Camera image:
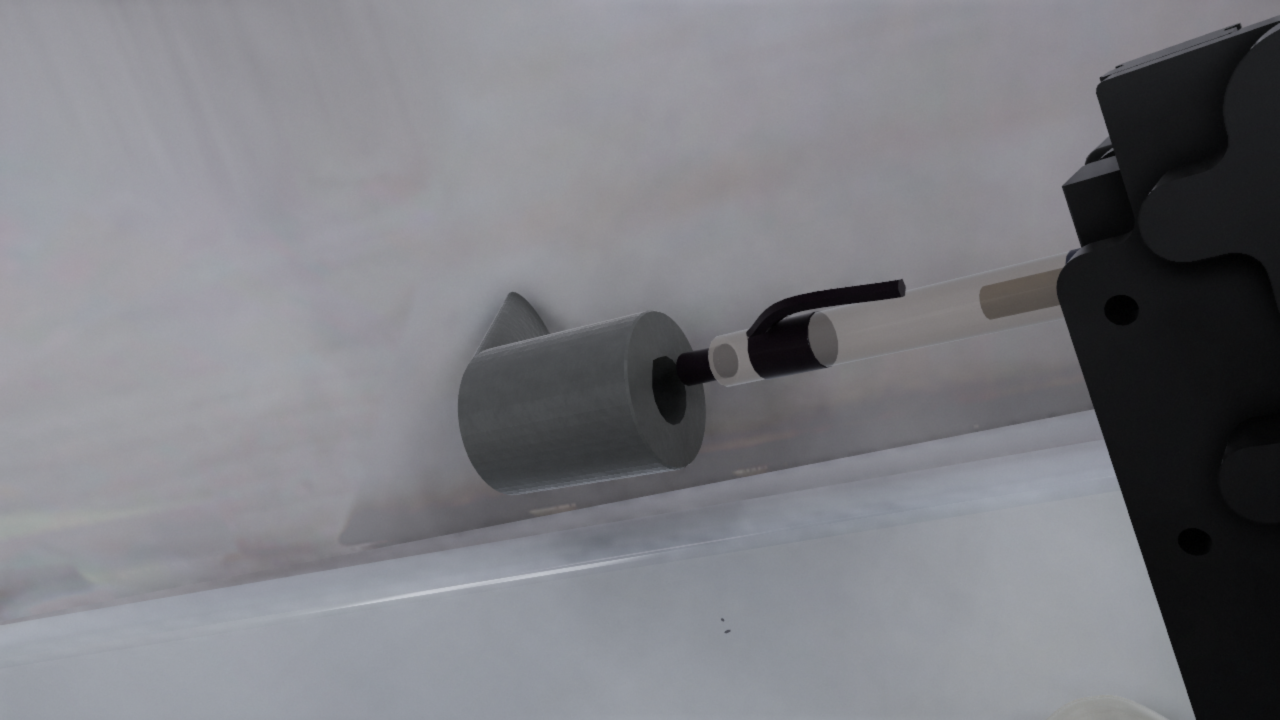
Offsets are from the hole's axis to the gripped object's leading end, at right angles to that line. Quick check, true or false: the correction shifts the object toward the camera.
True
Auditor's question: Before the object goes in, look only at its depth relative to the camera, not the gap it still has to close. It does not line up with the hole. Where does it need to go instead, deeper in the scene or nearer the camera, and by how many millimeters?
Nearer the camera, 3.2 mm
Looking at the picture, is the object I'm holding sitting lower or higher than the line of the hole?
higher
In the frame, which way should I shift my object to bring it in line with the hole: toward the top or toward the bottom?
bottom
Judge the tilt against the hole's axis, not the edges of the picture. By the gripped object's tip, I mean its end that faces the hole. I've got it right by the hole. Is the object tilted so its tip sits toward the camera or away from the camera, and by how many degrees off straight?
Tip away from the camera, 11°
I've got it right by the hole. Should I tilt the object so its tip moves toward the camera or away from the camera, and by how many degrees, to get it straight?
Tip toward the camera, 11°
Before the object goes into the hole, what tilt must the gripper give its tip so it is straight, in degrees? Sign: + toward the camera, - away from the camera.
+11°
